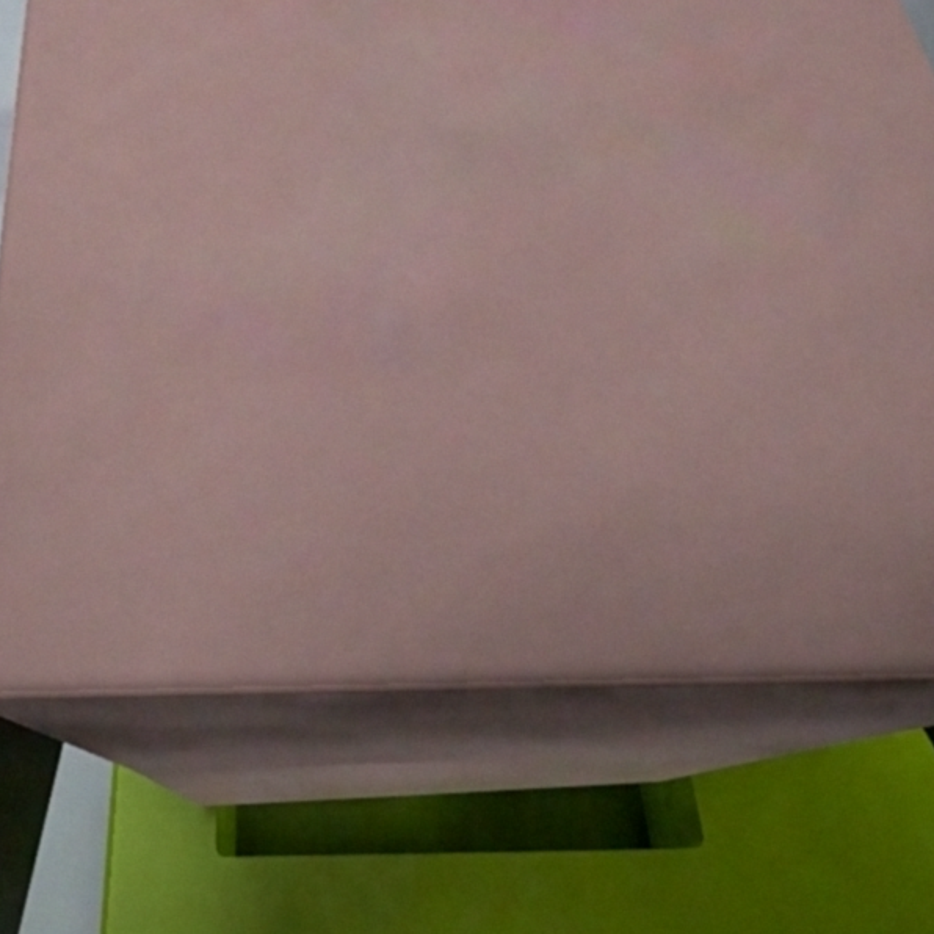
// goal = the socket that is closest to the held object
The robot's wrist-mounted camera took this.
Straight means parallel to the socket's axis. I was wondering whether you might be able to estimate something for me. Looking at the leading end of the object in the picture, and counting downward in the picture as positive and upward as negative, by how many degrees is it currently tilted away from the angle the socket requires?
-3°
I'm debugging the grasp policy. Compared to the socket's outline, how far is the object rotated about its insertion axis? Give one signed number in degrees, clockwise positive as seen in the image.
-2°
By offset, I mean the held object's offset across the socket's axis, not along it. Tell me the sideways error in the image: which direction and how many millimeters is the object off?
Left, 4.2 mm
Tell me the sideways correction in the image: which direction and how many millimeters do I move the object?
Right, 4.2 mm
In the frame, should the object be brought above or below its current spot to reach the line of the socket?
Below
